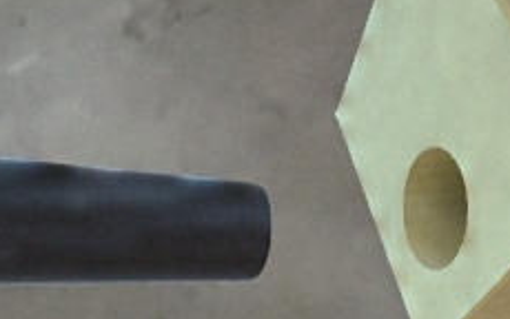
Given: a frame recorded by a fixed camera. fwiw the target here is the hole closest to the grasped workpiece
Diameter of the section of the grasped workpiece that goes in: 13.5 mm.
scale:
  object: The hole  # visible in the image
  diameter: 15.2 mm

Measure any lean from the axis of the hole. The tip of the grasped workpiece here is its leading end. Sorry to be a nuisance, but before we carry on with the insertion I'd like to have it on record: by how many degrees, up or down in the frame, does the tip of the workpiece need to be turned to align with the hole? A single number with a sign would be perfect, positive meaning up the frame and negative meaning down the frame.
+8°
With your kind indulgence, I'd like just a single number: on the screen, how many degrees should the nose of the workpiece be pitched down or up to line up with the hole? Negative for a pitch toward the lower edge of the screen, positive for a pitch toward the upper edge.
+8°
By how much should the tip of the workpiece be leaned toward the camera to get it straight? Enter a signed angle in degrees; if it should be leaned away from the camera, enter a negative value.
5°
